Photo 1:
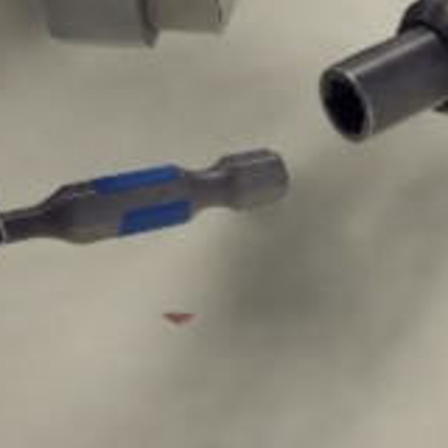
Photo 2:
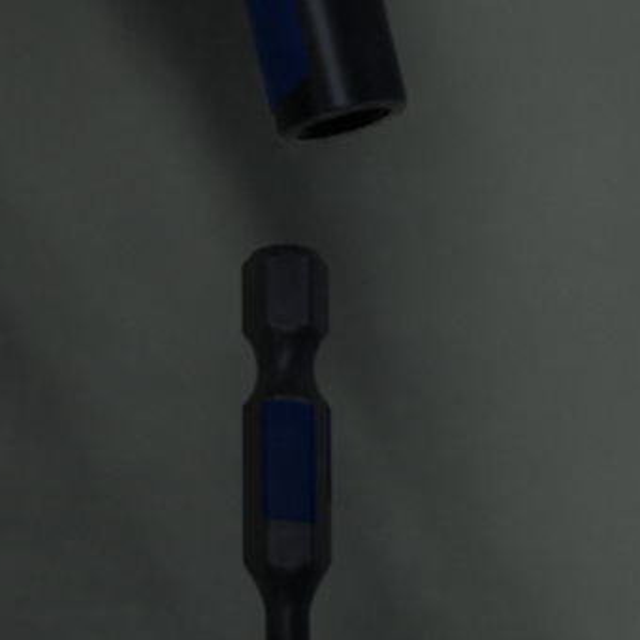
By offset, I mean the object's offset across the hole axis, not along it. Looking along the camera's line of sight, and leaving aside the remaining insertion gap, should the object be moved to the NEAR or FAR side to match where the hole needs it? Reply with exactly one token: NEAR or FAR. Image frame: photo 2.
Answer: NEAR

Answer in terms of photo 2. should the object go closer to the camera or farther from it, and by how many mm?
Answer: closer to the camera, 6.7 mm

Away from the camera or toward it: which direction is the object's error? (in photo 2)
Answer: Away from the camera.

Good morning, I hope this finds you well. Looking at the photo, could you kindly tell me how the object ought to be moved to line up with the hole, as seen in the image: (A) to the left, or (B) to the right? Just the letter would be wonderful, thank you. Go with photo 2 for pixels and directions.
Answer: B

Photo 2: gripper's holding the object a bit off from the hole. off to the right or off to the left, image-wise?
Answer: to the left

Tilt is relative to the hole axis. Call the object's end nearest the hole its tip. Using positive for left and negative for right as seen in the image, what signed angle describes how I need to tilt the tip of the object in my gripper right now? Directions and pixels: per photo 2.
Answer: 12.5°

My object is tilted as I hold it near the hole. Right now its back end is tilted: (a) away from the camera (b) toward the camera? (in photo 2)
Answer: b

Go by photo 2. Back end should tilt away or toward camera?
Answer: away

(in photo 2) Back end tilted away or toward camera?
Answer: toward
